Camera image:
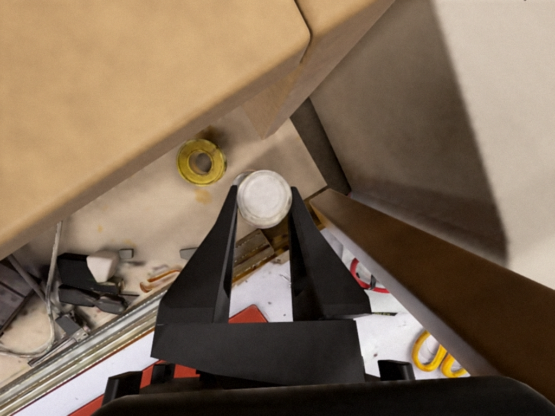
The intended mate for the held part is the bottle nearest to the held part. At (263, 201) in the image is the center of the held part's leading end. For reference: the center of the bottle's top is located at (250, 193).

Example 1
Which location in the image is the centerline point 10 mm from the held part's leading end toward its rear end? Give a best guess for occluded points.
(264, 198)
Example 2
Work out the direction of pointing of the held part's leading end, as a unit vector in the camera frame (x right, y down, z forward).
[-0.11, 0.18, 0.98]
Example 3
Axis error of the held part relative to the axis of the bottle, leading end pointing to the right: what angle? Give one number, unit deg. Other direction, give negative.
-1.5
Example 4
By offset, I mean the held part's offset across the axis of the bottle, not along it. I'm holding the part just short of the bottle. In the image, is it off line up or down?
down
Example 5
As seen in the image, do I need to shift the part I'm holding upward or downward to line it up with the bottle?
upward
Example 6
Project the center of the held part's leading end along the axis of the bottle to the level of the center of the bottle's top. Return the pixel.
(263, 199)
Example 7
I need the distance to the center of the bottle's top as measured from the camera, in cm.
15.5 cm
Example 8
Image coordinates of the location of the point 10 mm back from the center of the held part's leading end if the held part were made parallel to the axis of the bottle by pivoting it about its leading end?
(264, 205)
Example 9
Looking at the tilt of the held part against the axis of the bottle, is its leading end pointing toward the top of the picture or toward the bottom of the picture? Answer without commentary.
down
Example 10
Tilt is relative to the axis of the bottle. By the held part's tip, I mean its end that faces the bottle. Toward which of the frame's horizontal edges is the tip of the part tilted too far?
Toward the bottom edge
